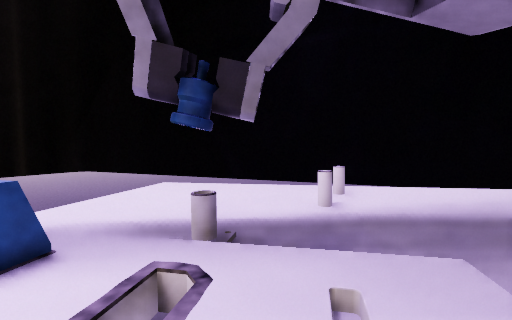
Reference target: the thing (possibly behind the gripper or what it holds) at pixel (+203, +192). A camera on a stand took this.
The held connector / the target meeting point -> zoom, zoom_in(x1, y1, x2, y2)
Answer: zoom_in(100, 20, 320, 240)
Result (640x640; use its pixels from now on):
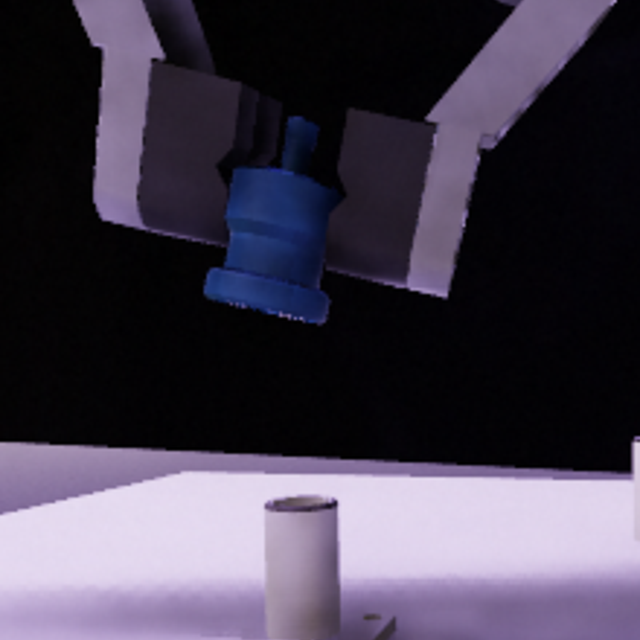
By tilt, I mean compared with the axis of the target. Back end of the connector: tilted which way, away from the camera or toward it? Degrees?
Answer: Toward the camera, 3°
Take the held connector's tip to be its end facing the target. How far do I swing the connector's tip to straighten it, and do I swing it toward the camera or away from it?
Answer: 3°, toward the camera
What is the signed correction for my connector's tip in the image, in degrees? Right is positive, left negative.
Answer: 13°
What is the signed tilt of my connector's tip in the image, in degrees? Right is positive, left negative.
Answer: -13°
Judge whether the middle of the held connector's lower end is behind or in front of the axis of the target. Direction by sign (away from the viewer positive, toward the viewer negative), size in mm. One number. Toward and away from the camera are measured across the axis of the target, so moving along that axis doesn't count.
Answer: +2.6
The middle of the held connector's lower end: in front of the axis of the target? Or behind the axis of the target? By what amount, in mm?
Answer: 2.6 mm behind
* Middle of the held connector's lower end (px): (265, 311)
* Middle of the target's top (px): (301, 500)
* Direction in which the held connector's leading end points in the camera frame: [-0.22, 0.98, 0.05]
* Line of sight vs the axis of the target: 81°
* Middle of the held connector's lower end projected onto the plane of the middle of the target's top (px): (269, 498)
